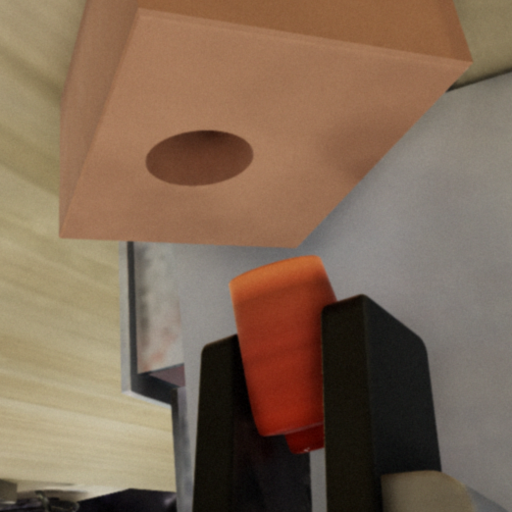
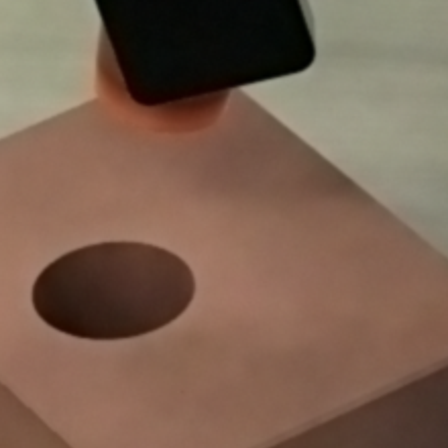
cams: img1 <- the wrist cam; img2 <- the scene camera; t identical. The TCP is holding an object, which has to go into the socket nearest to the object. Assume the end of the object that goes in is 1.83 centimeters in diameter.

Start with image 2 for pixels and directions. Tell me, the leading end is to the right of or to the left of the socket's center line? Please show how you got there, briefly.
Leading end at [159, 94], socket at [113, 290]
Gap along the axis ≈ 21.7 mm
Pushed straight in, it lands at [173, 247]
Its miss has a component of 63.7 px to the right
Scale that way ≈ 8.62 px/mm
Offset = 63.7 / 8.62 = 7.4 mm
Answer: Right
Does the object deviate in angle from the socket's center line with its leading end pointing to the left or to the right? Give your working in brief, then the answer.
Leading end at [159, 94]
10 mm back along its center line: [175, 23]
If it were straight, that would be at [152, 22]
The difference has a component of 22.6 px to the right
At about 8.81 px/mm, that's 22.6 / 8.81 = 2.6 mm
Its tail end leans asin(2.6 / 10) = 15° that way, so its leading end points to the left
Answer: Left
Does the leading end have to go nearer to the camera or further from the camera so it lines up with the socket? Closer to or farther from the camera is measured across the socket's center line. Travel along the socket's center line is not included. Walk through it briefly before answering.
Image 2: leading end at [159, 94], socket at [113, 290]
Image 1: leading end at [274, 269], socket at [200, 159]
Let g be the gap along the axis, d the offset away from image 2's camera, and s the offset to the right in image 2
s ≈ 7.4 mm
In image 2 it looks 21.7 mm out along the axis: 0.8 g + 0.59 d = 21.7
In image 1 it looks 19.1 mm out along the axis: 0.86 g - 0.33 d + 0.38 s = 19.1
Solving: g = 21.7 mm, d = 7.3 mm
Answer: Nearer
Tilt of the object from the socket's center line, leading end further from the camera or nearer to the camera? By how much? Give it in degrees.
Further, 1°
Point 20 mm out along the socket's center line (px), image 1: [210, 265]
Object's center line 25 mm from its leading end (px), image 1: [318, 424]
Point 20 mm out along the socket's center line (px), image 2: [99, 149]
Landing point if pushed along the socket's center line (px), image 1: [258, 156]
